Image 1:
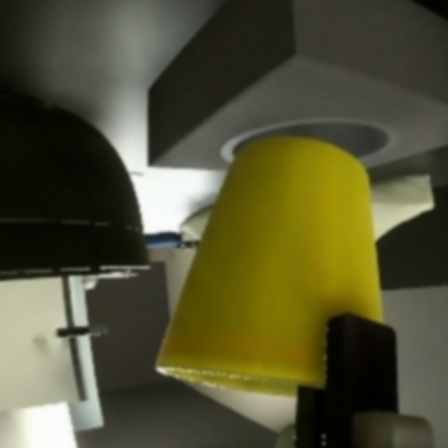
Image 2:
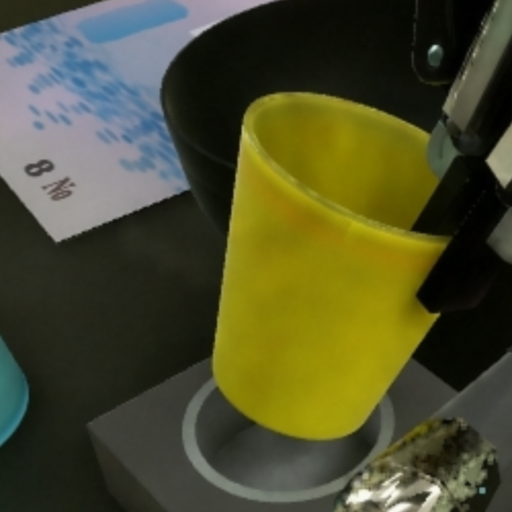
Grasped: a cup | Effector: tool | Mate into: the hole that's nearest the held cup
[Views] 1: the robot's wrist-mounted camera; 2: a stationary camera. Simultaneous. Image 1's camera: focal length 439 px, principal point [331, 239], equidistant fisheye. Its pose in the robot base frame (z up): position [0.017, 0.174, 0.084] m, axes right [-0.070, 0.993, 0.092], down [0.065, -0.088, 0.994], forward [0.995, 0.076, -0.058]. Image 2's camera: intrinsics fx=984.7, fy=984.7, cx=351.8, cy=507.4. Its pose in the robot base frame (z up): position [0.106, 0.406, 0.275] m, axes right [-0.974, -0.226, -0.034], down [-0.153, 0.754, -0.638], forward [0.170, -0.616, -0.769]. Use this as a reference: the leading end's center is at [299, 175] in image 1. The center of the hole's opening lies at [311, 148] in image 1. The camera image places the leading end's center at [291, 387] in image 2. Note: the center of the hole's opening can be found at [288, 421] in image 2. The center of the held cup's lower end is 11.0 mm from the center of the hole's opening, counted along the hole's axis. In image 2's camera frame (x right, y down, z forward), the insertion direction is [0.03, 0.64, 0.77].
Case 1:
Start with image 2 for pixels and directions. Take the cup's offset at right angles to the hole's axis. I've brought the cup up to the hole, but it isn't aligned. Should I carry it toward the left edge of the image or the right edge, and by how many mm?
The left edge, 2.3 mm

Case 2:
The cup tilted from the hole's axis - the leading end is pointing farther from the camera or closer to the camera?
closer

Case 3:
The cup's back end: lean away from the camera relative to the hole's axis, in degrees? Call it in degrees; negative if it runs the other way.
5

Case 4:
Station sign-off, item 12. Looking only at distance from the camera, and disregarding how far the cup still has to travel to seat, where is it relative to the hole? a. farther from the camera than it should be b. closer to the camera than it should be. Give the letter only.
a
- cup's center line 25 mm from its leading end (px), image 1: [291, 232]
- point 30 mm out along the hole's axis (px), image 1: [317, 221]
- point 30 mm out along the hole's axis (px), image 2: [280, 354]
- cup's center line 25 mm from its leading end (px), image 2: [314, 326]
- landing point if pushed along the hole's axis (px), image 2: [293, 410]
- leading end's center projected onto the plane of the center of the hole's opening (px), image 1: [297, 149]
